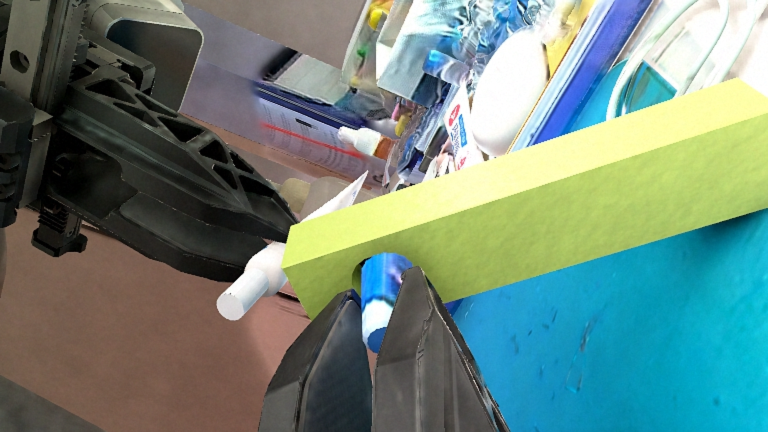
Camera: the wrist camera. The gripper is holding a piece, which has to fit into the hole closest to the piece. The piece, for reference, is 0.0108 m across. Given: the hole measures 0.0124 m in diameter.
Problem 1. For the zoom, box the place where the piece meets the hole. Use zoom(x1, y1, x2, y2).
zoom(300, 210, 470, 380)
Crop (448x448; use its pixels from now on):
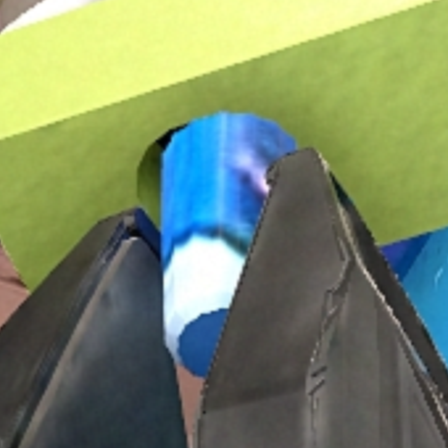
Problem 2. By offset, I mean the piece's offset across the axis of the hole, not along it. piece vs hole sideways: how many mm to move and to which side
2 mm, left
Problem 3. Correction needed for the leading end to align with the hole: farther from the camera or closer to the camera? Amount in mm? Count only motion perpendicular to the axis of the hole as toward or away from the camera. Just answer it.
Farther, 6 mm
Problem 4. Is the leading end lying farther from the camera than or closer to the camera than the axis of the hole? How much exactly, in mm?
Closer, 6 mm
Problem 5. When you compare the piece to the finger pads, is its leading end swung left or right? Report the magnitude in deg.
Left, 3°
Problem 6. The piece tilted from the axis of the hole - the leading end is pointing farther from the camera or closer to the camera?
Closer
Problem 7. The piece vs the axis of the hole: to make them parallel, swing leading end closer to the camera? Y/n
No
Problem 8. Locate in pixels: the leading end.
(232, 163)
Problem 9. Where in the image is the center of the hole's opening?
(212, 183)
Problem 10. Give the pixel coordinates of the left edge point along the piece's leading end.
(161, 163)
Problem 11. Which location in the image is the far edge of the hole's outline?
(212, 246)
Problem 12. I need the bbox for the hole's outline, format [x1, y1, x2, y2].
[136, 119, 289, 245]
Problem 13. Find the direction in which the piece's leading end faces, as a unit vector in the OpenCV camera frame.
[0.01, -0.58, 0.82]
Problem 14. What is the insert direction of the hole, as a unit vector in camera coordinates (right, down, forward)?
[0.00, -0.50, 0.87]
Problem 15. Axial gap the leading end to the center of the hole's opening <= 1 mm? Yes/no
No
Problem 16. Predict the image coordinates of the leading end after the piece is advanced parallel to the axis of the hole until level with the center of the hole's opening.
(232, 124)
